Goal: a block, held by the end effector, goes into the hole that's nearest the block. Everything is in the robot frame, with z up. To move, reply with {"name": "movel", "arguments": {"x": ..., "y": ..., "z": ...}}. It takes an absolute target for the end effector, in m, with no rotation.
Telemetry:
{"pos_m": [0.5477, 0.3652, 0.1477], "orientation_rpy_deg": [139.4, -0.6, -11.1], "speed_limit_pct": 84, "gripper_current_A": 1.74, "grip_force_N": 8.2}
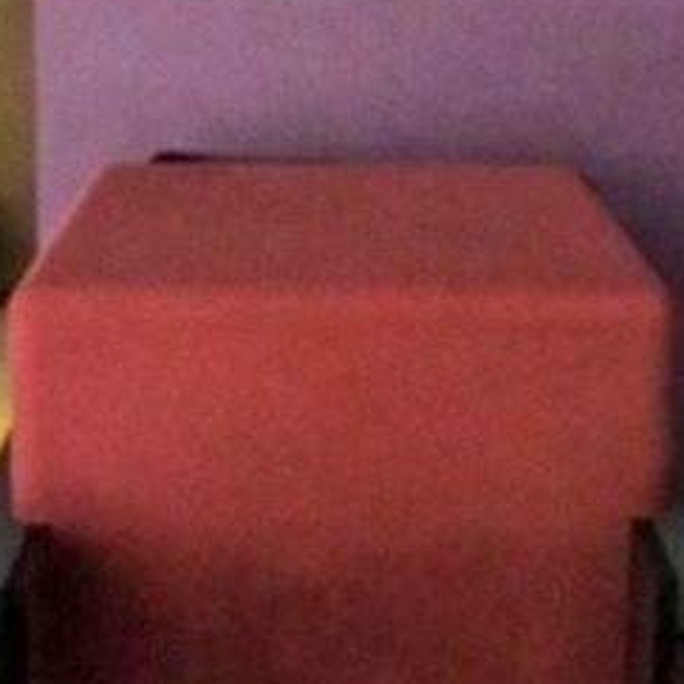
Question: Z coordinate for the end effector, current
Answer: 0.1477 m
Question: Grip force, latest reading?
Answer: 8.2 N
